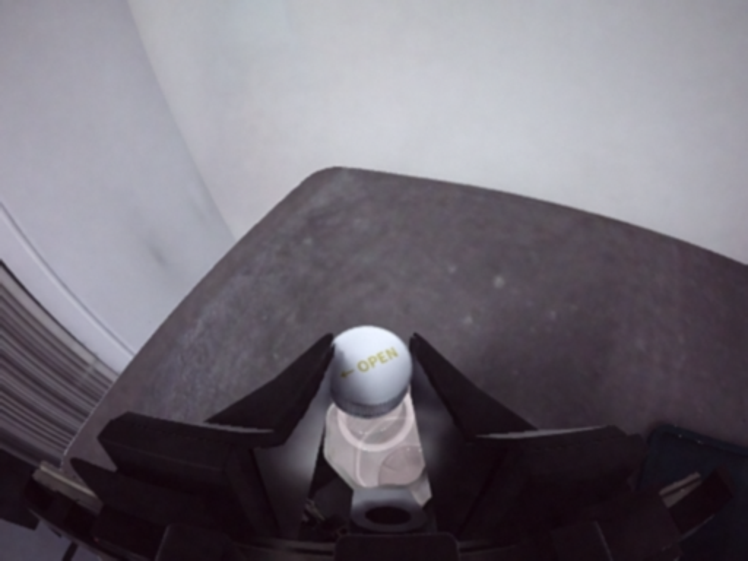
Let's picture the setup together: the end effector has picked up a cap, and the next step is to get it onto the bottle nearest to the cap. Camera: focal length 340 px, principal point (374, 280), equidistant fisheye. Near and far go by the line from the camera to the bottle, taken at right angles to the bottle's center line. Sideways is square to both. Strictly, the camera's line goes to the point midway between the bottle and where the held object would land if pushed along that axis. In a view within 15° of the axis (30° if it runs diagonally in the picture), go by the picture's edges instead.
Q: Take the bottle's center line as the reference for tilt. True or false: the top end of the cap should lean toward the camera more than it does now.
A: False
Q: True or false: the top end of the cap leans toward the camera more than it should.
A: True
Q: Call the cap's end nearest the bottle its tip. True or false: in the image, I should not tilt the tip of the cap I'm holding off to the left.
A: True
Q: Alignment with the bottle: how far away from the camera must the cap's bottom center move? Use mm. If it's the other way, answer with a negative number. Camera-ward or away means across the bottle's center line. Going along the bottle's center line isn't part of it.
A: -6.4
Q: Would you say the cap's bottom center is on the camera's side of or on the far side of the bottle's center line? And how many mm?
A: 6.4 mm to the far side
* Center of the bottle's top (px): (369, 401)
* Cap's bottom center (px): (367, 380)
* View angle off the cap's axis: 23 deg
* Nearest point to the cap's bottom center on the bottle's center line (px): (367, 398)
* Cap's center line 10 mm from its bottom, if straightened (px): (361, 368)
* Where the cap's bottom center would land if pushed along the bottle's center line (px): (369, 384)
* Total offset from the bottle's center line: 7.0 mm
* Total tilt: 13 deg
